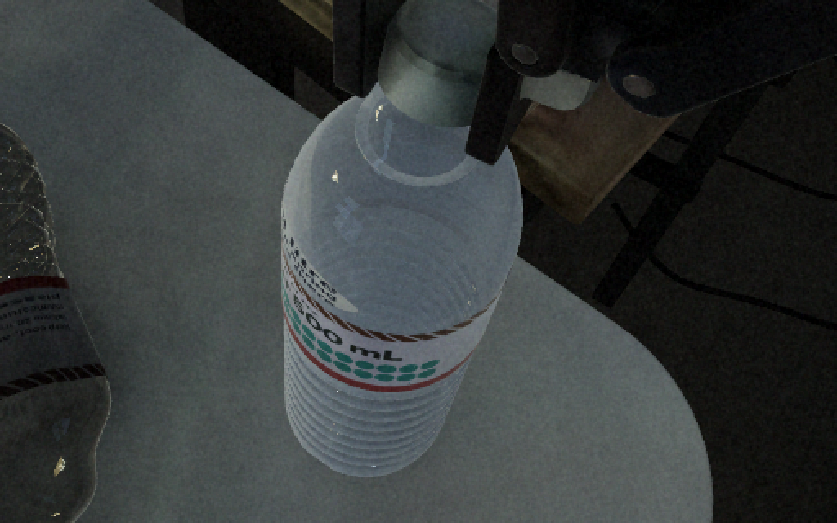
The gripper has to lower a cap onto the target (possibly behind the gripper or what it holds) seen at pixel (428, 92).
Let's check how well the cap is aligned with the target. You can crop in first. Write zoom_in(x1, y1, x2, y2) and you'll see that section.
zoom_in(310, 0, 570, 260)
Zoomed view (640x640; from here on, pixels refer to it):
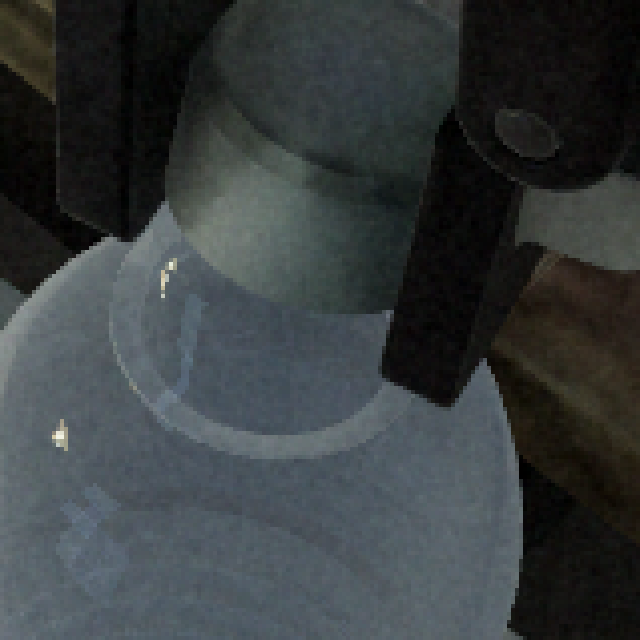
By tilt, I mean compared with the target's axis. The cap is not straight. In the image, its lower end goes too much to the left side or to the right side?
left
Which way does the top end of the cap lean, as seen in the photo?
Right
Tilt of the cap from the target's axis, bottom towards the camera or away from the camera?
towards
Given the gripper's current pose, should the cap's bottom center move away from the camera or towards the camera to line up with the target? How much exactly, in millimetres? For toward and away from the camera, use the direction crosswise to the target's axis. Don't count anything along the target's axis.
1.1 mm towards
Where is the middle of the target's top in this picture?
(290, 228)
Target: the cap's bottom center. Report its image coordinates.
(316, 199)
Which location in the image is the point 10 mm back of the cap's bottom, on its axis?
(345, 111)
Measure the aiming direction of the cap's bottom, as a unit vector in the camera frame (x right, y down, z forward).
[-0.22, 0.57, 0.79]
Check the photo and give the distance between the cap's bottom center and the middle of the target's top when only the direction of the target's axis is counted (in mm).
3.1
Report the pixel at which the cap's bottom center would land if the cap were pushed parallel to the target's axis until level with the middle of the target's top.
(311, 222)
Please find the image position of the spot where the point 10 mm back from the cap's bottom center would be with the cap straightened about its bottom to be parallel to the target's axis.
(333, 120)
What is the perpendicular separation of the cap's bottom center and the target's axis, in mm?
2.1
